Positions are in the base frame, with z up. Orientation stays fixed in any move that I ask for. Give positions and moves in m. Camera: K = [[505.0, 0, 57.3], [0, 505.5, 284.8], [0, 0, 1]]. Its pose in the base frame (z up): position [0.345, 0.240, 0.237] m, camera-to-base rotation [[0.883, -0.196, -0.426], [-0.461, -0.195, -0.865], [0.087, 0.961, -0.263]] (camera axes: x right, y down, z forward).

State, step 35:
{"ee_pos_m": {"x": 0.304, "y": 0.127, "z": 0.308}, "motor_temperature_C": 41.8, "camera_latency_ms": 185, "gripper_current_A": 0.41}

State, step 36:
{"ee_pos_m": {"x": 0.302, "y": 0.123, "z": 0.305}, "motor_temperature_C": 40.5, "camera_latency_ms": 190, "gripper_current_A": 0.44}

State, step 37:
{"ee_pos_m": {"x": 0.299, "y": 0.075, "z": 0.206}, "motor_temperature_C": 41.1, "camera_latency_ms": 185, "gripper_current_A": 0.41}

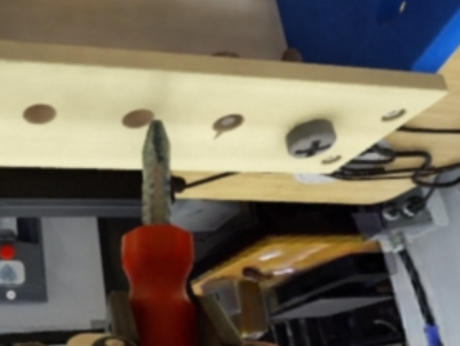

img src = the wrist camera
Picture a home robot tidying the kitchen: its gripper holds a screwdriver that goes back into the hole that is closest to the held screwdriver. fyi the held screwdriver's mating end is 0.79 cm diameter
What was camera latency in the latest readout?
185 ms
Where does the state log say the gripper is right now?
{"x": 0.299, "y": 0.075, "z": 0.206}
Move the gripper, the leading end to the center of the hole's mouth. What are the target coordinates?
{"x": 0.292, "y": 0.075, "z": 0.202}
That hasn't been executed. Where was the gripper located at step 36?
{"x": 0.302, "y": 0.123, "z": 0.305}
